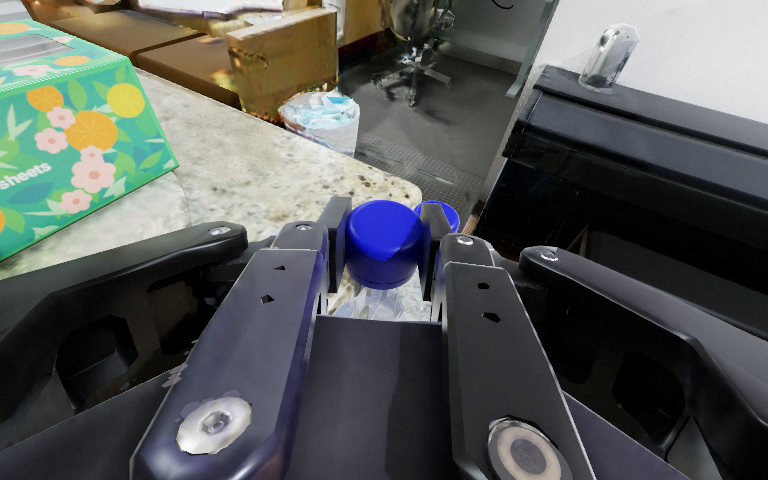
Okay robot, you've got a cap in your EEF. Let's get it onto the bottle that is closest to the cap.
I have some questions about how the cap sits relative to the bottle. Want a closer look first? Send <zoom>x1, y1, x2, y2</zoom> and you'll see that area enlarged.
<zoom>320, 180, 490, 350</zoom>
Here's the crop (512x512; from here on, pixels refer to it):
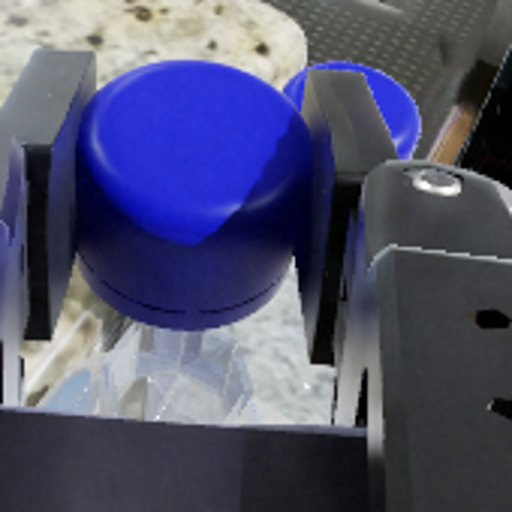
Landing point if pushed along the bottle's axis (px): (165, 360)
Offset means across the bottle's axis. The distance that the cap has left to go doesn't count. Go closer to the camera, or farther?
Closer.
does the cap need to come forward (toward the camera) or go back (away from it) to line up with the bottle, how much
forward, 2.6 mm
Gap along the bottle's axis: 30.8 mm
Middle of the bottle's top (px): (178, 377)
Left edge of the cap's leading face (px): (73, 222)
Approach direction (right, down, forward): [-0.09, 0.66, 0.74]
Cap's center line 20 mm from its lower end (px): (197, 131)
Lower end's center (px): (182, 238)
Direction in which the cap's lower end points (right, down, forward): [-0.10, 0.66, 0.74]
